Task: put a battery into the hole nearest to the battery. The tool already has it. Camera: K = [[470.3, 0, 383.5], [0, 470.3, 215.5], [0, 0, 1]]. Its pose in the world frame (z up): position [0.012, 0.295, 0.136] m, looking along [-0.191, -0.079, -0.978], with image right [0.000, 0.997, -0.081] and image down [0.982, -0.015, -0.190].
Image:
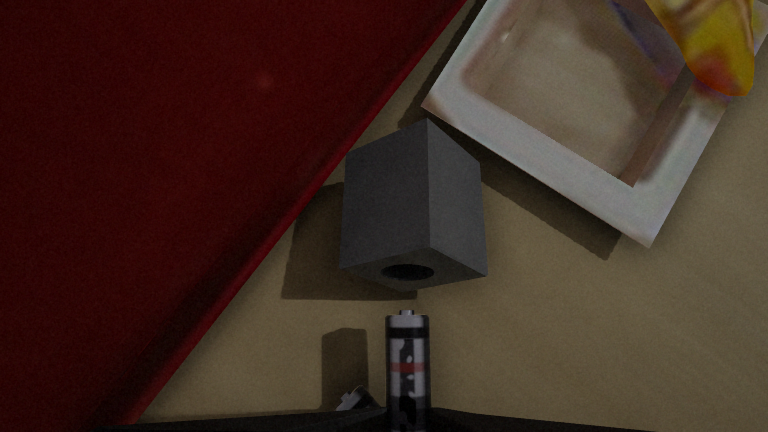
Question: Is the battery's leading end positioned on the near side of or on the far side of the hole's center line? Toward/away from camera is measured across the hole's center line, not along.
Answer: far side
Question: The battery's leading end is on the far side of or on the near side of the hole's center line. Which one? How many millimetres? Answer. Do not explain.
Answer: far side, 3.4 mm
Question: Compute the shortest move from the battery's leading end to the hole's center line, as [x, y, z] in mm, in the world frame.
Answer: [-0.8, 0.2, 3.3]
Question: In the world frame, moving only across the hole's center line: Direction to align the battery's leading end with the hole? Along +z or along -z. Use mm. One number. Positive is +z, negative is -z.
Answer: 3.3
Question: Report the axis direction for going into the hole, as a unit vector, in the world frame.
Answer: [-0.97, 0.00, -0.23]
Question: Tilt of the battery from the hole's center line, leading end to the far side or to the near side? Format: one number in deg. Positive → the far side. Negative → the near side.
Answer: -15
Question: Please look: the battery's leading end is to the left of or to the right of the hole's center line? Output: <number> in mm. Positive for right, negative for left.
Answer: -0.1
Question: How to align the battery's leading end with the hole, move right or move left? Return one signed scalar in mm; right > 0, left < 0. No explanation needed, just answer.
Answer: 0.1
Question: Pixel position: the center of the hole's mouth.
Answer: (407, 272)
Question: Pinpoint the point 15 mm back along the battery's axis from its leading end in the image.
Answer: (408, 378)
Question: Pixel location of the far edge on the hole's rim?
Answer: (407, 280)
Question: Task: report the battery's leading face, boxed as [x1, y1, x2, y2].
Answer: [384, 309, 429, 311]
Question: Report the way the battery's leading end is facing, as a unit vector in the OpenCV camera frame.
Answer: [-0.01, -0.99, 0.16]
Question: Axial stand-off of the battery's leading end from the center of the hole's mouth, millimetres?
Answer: 7.9 mm
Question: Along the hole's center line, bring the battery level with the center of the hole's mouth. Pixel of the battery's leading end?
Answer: (406, 277)
